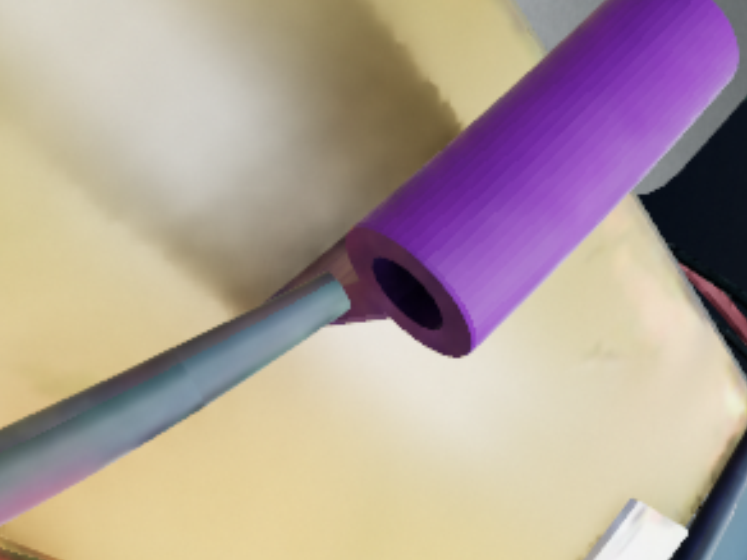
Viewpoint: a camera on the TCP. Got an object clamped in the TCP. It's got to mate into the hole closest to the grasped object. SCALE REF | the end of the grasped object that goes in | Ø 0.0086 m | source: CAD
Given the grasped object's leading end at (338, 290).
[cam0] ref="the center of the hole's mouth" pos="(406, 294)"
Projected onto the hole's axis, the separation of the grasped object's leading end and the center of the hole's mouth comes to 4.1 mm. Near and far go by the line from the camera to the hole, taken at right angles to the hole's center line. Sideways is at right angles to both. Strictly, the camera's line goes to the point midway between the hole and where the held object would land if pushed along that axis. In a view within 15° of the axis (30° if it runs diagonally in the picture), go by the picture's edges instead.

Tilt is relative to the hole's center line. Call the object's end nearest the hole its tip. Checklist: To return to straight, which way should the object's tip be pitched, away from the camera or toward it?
The tip should be pitched 5.7° away from the camera.

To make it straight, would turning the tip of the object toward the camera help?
No

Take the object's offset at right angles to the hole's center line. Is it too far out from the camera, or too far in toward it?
Too far out from the camera, 4.8 mm.

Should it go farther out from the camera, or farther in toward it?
Farther in toward the camera, 4.8 mm.

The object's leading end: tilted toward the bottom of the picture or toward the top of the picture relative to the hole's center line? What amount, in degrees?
down, 9.3°

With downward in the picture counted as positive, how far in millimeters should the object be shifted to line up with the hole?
+5.6 mm

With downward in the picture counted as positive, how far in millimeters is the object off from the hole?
-5.6 mm

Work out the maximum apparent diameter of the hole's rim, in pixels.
95 px

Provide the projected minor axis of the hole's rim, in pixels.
34 px

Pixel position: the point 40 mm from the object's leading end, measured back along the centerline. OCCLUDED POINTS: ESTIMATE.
(30, 460)

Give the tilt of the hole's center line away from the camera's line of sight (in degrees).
69.3°

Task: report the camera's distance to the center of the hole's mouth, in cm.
13.6 cm

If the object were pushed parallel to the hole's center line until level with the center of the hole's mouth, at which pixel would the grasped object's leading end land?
(363, 268)
